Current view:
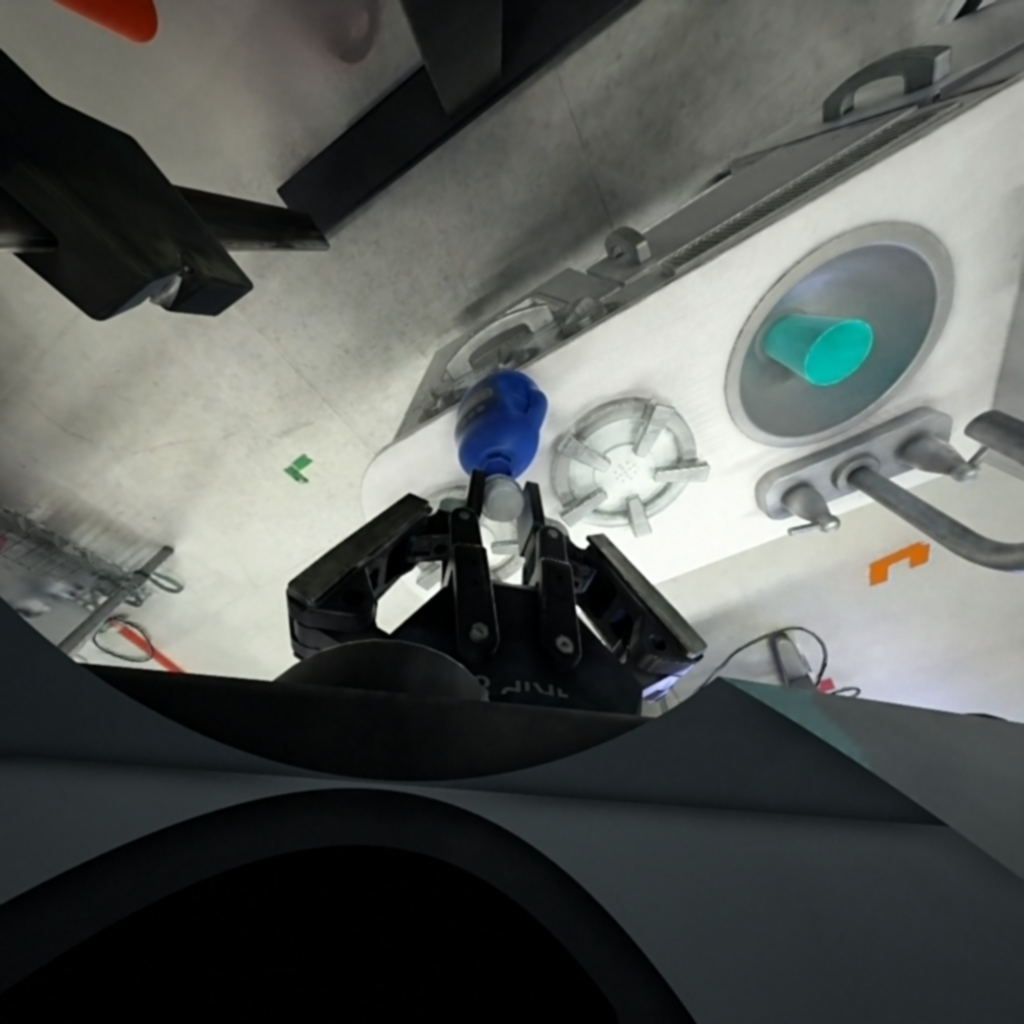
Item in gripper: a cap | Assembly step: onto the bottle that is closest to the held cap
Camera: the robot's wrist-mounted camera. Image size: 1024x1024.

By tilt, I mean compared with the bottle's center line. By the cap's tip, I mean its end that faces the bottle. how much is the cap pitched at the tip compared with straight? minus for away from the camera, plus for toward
-26°

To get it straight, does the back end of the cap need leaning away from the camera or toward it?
Away from the camera

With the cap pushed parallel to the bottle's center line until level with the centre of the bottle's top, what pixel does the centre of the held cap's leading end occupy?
[498, 472]

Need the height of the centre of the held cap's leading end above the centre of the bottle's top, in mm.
27 mm

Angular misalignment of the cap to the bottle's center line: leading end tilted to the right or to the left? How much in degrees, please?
left, 7°

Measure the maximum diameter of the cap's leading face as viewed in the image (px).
45 px

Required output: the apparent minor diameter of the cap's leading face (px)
45 px

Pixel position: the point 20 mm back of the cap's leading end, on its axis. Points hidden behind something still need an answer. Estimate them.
[503, 502]

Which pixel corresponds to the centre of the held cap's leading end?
[498, 496]

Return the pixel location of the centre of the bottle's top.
[497, 472]
